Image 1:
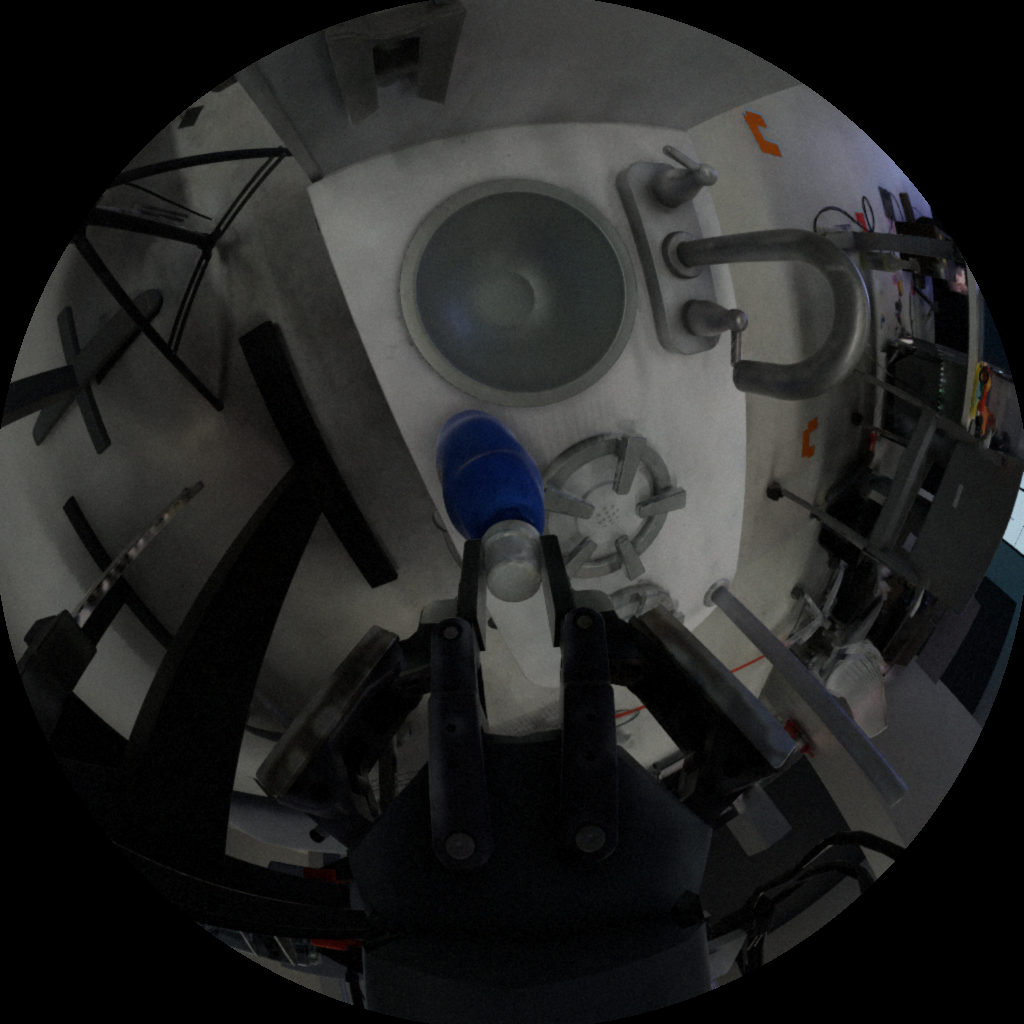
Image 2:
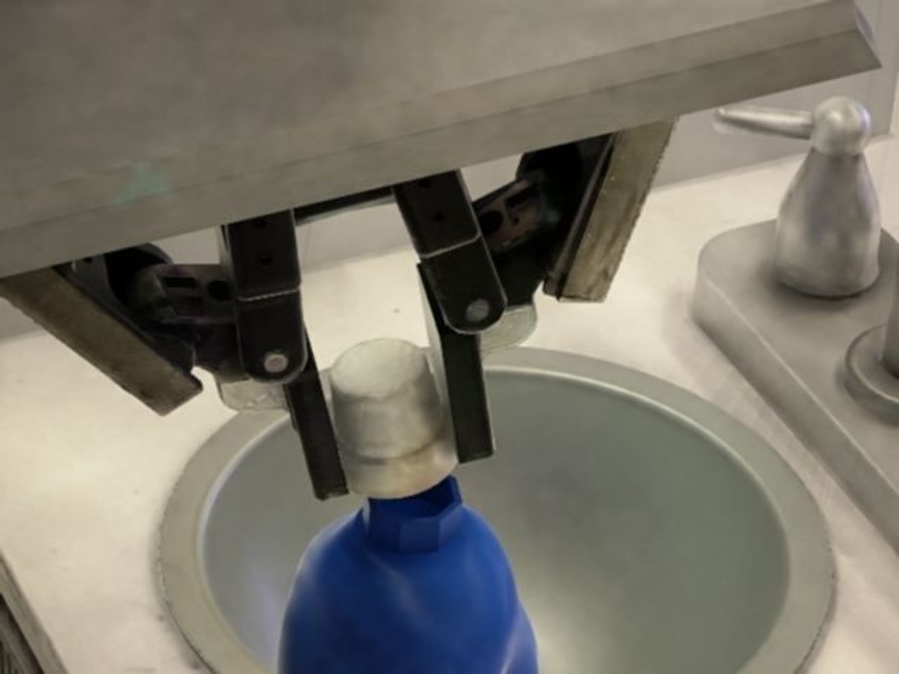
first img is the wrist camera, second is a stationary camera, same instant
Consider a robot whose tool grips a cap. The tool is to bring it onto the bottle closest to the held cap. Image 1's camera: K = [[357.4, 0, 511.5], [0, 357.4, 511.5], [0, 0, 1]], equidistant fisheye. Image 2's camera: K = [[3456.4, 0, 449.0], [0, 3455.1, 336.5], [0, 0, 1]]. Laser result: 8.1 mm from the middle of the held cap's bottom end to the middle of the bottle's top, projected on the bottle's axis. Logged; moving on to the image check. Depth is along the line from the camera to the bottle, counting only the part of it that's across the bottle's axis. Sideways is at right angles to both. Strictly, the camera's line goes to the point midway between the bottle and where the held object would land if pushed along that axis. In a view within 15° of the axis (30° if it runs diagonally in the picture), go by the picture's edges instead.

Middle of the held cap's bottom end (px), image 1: (511, 546)
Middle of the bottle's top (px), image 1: (514, 535)
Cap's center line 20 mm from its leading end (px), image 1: (514, 577)
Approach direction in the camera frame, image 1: [-0.24, -0.45, 0.86]
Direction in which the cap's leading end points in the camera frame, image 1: [-0.05, -0.47, 0.88]
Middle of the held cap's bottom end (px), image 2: (398, 459)
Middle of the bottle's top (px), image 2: (412, 492)
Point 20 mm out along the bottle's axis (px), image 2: (416, 412)
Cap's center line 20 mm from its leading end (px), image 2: (381, 380)
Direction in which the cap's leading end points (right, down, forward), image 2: [0.15, 0.78, 0.60]
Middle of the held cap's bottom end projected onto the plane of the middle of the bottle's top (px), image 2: (396, 491)
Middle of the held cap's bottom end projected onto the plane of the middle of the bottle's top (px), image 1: (506, 535)
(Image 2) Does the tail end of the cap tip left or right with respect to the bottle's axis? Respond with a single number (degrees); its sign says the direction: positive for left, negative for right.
11
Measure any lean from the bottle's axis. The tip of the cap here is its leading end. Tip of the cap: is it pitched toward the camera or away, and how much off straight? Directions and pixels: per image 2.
Away, 2°
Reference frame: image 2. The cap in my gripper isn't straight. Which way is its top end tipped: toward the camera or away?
Toward the camera.
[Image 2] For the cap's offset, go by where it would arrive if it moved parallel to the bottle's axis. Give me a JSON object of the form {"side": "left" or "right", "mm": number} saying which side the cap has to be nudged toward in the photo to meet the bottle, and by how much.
{"side": "right", "mm": 3.2}
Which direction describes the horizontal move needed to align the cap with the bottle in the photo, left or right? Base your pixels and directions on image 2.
Right
